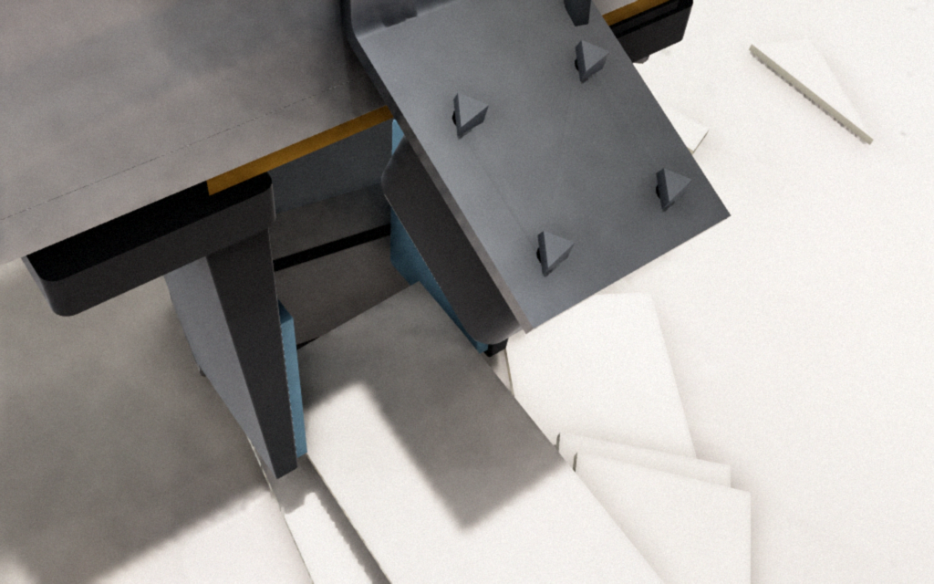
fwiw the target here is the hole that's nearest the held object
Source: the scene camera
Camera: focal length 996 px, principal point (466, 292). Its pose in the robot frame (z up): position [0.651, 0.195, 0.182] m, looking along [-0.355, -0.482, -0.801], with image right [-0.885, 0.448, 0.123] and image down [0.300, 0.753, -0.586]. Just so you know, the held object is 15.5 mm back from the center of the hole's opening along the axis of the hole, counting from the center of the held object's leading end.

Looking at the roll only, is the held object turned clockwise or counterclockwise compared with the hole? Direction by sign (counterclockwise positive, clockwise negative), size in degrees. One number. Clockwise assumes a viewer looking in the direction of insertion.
6.1
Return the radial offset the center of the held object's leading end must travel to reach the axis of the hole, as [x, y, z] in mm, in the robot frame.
[-2.9, 0.0, 4.2]
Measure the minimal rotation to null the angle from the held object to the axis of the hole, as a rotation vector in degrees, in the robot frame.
[-1, 0, -8]
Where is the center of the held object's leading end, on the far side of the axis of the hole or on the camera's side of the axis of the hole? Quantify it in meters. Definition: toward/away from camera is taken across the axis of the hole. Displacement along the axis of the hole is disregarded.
Far side, 0.0033 m
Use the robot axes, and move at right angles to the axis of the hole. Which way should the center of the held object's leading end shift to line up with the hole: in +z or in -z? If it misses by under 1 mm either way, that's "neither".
+z
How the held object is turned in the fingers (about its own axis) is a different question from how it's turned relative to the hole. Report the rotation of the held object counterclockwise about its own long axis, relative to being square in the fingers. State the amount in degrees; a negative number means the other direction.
6.4
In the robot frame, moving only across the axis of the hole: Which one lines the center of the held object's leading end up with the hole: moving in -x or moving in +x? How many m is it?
-x, 0.0029 m
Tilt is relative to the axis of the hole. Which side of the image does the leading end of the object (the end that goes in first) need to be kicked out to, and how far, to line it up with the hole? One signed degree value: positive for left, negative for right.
-8.2°
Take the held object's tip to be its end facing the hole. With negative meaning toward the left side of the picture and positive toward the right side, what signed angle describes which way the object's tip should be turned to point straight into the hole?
+8.2°
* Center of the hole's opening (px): (324, 250)
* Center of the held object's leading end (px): (340, 328)
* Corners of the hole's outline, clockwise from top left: (229, 273), (412, 216), (411, 228), (231, 285)
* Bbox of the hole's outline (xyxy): [229, 216, 412, 285]
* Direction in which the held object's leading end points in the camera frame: [-0.57, -0.69, 0.44]
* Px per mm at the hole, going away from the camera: 3.0
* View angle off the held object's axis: 60.9 degrees
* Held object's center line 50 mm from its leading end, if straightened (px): (458, 563)
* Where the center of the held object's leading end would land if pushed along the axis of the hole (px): (310, 267)
